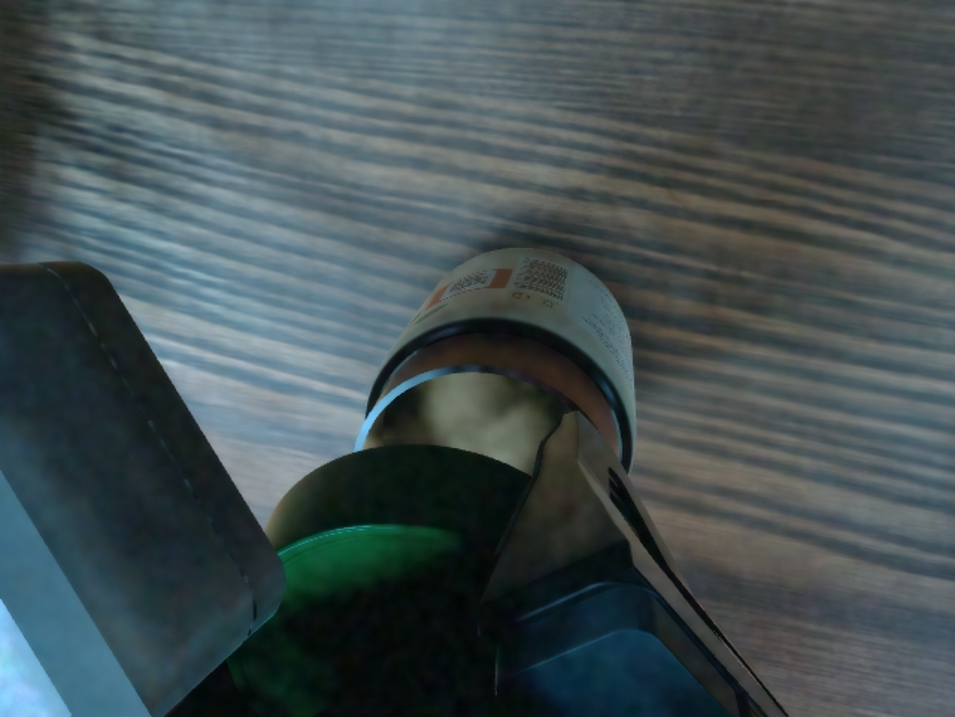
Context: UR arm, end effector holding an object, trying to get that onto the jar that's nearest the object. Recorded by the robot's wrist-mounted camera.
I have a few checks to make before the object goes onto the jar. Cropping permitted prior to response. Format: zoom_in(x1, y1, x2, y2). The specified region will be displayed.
zoom_in(150, 157, 710, 717)
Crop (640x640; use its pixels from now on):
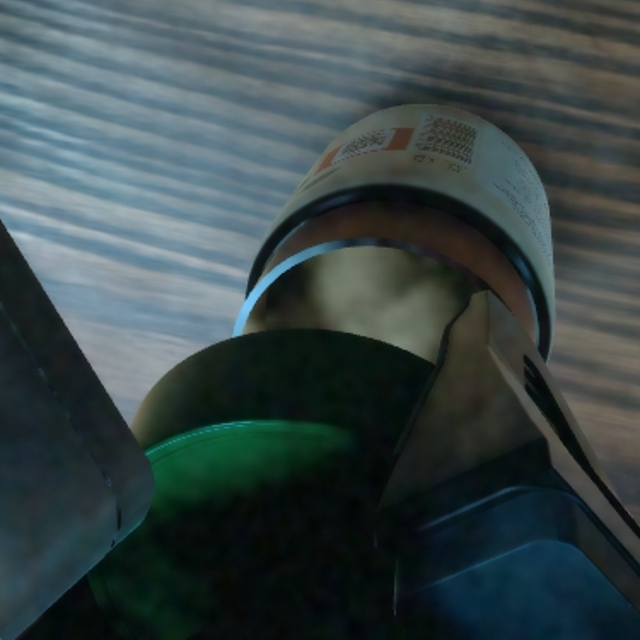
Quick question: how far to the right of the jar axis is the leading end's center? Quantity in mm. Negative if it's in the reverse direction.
-3.4
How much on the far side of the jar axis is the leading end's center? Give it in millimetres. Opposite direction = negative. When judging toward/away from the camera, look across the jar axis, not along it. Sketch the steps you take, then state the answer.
Leading end at (322, 493), jar at (378, 379)
Gap along the axis ≈ 28.1 mm
Pushed straight on, it lands at (353, 400)
Its miss has a component of 28.0 px further from the camera
Scale that way ≈ 4.33 px/mm
Offset = 28.0 / 4.33 = 6.5 mm
Answer: 6.5
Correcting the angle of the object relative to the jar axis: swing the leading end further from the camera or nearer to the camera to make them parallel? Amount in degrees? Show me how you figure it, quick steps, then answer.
If it were straight, the object would be seen about 41° from end-on
It's seen about 45° from end-on
Its rear end leans 45 - 41 = 4° further from the camera, so its leading end points nearer to the camera
Answer: Further, 4°
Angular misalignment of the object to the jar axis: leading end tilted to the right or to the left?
Left
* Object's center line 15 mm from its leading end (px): (307, 564)
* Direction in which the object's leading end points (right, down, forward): [0.11, -0.48, 0.87]
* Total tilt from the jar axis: 7°
